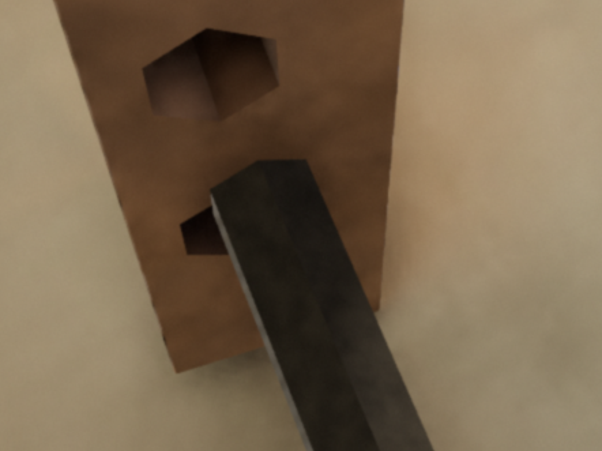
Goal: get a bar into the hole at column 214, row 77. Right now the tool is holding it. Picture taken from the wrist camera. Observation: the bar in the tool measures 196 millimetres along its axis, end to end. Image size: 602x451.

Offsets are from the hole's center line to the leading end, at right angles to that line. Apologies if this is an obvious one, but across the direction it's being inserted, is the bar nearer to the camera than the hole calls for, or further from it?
further
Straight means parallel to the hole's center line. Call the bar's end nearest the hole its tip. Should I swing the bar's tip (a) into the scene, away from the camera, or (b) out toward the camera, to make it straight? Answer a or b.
a
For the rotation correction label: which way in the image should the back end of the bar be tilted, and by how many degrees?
Left, 3°
